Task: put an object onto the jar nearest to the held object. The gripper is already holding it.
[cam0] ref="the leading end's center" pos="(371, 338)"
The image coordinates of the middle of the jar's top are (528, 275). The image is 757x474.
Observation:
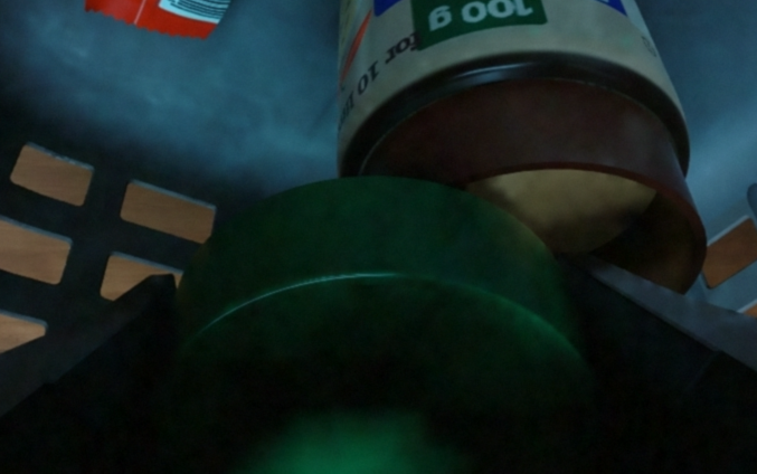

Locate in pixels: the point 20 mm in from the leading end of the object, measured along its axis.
(374, 440)
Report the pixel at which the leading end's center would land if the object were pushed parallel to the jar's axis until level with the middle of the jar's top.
(369, 285)
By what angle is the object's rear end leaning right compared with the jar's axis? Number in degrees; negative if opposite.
1
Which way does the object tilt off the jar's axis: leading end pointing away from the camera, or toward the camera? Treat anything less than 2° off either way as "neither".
away
